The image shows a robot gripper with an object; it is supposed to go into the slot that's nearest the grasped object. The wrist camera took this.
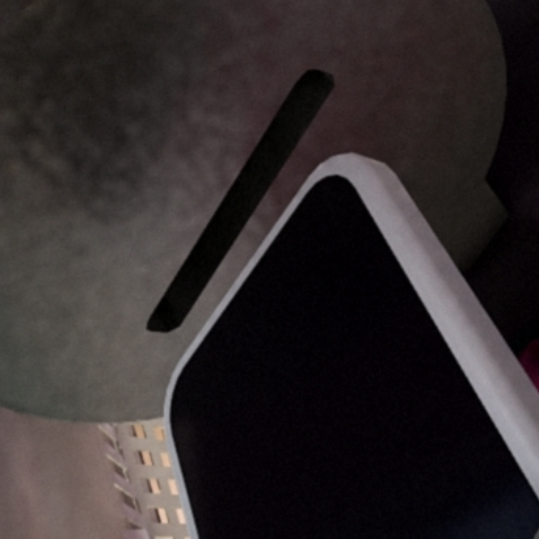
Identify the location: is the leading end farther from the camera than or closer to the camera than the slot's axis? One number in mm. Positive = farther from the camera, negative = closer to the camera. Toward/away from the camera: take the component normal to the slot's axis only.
-5.8

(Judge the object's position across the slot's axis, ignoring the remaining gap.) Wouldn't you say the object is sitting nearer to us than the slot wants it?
Yes

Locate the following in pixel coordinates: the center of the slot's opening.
(235, 210)

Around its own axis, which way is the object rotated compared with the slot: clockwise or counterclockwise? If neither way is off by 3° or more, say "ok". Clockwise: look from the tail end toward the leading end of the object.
ok

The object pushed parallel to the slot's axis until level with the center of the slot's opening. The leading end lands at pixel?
(214, 203)

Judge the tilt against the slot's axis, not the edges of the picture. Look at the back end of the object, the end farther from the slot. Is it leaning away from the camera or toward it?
Toward it

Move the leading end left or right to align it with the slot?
Right

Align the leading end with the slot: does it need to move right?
Yes

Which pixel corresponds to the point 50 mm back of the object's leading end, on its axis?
(341, 486)

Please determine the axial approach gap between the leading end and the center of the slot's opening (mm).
23.1 mm

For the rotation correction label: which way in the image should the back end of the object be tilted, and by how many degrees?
Right, 5°

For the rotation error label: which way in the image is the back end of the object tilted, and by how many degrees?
Left, 5°

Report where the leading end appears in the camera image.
(254, 274)
